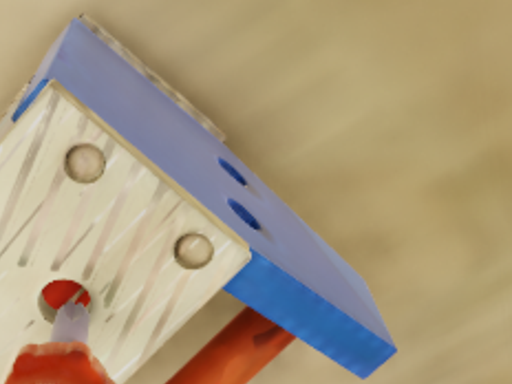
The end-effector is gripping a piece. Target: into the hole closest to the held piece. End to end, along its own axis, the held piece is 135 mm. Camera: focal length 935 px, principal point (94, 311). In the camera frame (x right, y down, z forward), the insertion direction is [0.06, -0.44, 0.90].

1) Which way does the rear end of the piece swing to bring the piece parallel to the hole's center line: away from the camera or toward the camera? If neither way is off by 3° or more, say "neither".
away

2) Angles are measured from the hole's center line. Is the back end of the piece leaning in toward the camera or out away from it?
toward

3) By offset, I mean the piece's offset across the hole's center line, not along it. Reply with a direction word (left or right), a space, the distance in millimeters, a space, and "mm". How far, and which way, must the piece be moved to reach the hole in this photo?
left 3.1 mm
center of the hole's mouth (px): (64, 303)
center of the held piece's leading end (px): (75, 308)
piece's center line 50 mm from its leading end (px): (60, 380)
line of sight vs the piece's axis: 19°
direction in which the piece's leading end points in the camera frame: [0.04, -0.32, 0.94]
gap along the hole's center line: 2.1 mm
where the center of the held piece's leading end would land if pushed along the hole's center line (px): (75, 305)
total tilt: 7°
